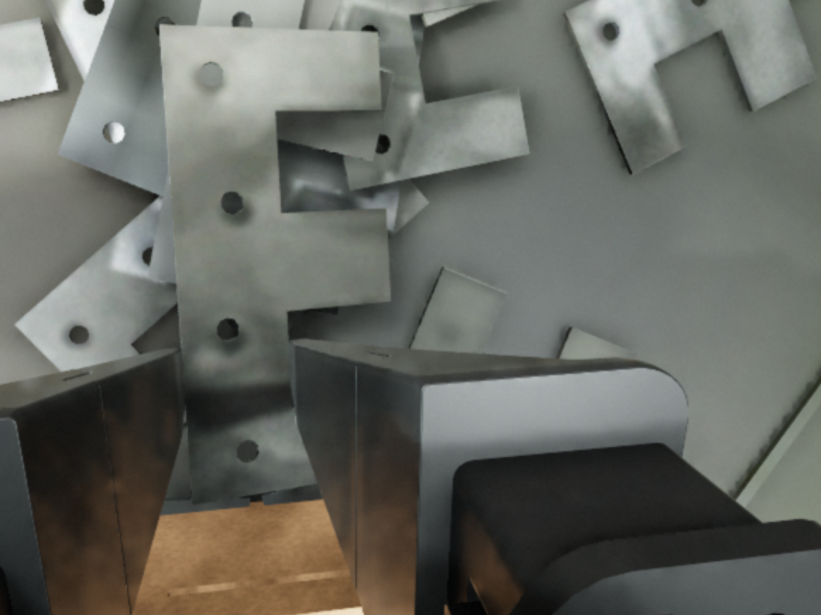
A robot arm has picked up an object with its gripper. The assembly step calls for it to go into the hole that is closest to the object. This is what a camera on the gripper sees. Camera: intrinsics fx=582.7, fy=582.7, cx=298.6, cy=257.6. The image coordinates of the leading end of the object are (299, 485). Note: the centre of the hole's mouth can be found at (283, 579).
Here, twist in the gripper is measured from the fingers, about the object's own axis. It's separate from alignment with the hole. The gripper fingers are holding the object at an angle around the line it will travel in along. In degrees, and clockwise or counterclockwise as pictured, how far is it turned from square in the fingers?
9 degrees, counterclockwise
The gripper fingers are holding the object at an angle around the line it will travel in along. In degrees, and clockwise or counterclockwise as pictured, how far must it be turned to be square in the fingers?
9 degrees, clockwise
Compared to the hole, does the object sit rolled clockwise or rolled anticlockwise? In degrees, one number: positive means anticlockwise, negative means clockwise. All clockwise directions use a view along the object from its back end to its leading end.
9
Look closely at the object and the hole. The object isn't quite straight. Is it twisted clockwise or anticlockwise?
anticlockwise
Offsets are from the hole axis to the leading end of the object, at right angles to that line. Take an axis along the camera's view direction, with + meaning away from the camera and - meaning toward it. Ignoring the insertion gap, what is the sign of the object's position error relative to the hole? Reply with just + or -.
+
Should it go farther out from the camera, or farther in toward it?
Farther in toward the camera, 6.7 mm.
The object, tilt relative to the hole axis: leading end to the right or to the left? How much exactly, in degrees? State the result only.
0 deg
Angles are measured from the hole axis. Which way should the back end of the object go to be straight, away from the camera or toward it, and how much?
Toward the camera, 2 degrees.
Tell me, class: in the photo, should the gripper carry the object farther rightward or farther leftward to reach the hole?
It should carry it farther leftward.
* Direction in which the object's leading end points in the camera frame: [0.06, 1.00, 0.05]
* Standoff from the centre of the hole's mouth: 18.0 mm
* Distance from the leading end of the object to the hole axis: 8.1 mm
